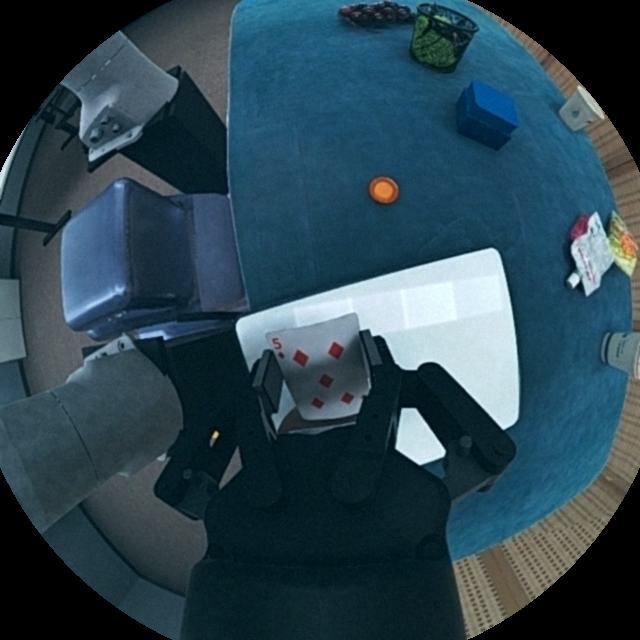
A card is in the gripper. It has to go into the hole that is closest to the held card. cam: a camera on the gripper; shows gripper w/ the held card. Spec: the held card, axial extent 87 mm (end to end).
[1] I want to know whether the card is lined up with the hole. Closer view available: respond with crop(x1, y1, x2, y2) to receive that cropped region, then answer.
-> crop(220, 290, 420, 490)
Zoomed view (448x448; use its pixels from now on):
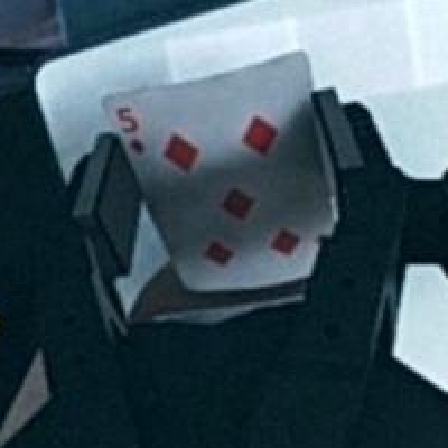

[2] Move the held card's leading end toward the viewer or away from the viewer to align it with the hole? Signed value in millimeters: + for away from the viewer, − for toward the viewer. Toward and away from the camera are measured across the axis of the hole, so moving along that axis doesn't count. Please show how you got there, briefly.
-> Leading end at [263, 283], hole at [247, 314]
Gap along the axis ≈ 7.6 mm
Pushed straight in, it lands at [267, 296]
Its miss has a component of 11.8 px away from the viewer
Scale that way ≈ 2.12 px/mm
Offset = 11.8 / 2.12 = 5.6 mm
Answer: -5.6

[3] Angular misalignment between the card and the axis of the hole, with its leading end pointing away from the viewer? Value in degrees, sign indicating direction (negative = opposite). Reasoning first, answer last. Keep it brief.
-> Leading end at [263, 283]
50 mm back along its center line: [233, 182]
If it were straight, that would be at [231, 175]
The difference has a component of 6.9 px toward the viewer
At about 2.07 px/mm, that's 6.9 / 2.07 = 3.3 mm
Its back end leans asin(3.3 / 50) = 4° that way, so its leading end points away from the viewer
Answer: +4

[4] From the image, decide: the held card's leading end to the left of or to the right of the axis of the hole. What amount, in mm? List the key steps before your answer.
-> Leading end at [263, 283], hole at [247, 314]
Gap along the axis ≈ 7.6 mm
Pushed straight in, it lands at [267, 296]
Its miss has a component of 24.6 px to the right
Scale that way ≈ 2.82 px/mm
Offset = 24.6 / 2.82 = 8.7 mm
Answer: Right, 8.7 mm

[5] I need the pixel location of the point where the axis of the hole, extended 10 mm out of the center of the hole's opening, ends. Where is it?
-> [241, 297]

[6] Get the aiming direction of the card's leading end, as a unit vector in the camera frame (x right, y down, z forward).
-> [0.22, 0.84, 0.49]

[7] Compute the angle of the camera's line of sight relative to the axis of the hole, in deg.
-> 39 degrees

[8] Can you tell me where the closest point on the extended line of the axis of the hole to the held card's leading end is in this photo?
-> [243, 302]
